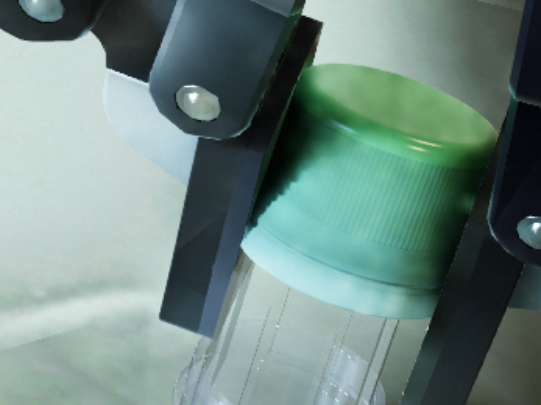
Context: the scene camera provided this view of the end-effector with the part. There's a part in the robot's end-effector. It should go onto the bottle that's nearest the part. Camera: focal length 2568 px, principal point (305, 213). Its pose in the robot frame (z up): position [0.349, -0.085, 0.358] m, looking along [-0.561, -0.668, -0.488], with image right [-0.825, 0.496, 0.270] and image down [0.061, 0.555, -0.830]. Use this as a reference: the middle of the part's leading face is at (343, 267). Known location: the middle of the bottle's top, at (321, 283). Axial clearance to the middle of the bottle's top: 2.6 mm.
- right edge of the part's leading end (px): (450, 305)
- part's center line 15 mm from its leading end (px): (385, 148)
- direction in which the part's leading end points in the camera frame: [-0.31, 0.89, 0.33]
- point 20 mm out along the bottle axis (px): (370, 135)
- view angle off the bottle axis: 59 degrees
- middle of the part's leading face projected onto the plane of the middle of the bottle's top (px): (337, 285)
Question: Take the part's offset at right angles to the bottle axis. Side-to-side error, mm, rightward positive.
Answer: 2 mm
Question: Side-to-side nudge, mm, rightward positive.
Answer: -2 mm
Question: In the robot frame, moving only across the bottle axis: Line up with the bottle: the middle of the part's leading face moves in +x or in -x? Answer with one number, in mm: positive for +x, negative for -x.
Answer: 2
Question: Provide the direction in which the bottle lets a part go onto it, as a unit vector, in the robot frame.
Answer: [0.00, 0.00, -1.00]
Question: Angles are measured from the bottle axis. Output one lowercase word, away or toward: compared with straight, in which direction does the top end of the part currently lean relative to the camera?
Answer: away
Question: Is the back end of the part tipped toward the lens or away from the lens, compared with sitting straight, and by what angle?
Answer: Away from the lens, 10°
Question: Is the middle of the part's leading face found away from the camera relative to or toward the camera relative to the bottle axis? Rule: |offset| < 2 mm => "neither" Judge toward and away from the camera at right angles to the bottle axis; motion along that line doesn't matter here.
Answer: neither
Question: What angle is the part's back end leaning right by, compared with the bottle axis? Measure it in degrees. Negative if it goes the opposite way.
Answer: 1
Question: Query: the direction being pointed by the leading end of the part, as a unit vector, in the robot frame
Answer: [0.12, 0.12, -0.99]
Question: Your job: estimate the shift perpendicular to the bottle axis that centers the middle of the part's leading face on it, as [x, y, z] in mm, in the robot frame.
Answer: [1.8, -0.7, 0.0]
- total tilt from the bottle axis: 10 degrees
